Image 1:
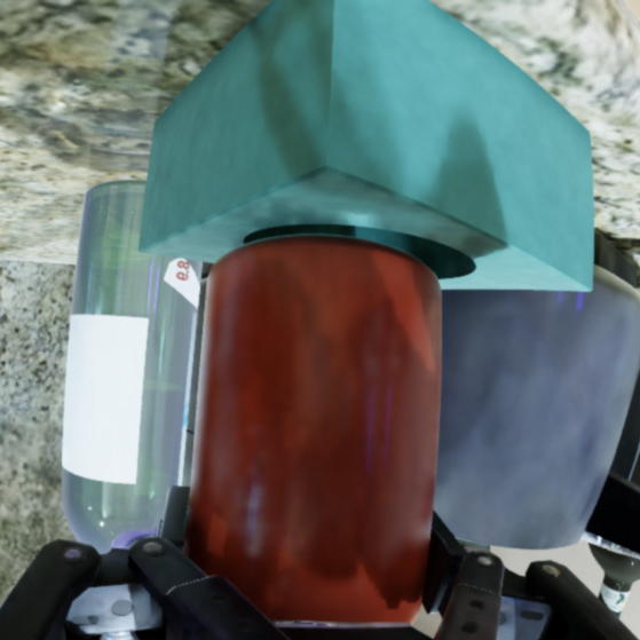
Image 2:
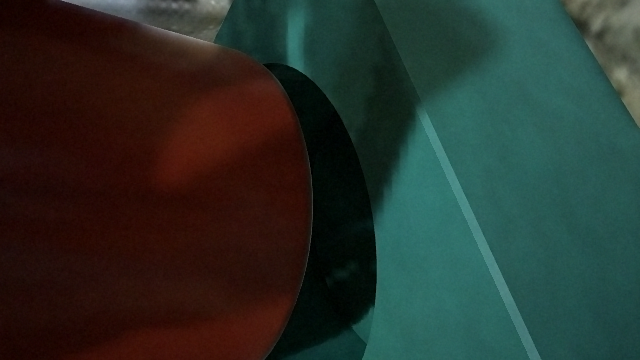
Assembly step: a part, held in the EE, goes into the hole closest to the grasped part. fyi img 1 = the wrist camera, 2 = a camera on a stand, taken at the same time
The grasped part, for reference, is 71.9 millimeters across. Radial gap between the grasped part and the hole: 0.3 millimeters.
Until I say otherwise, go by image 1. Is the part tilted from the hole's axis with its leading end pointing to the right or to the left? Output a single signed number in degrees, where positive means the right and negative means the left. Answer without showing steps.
-4

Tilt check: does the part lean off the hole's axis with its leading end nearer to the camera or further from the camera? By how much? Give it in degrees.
11° further
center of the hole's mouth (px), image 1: [359, 256]
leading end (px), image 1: [324, 277]
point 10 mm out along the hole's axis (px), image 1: [356, 287]
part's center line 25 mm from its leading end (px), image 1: [321, 355]
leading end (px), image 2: [214, 216]
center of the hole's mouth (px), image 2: [268, 235]
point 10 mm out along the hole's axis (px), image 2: [225, 241]
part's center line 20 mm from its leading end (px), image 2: [127, 211]
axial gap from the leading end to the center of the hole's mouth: 8.0 mm
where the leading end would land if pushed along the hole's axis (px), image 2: [247, 213]
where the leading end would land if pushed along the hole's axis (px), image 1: [326, 252]

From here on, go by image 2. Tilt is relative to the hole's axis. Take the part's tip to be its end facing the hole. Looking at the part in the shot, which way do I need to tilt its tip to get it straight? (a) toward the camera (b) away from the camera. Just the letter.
a
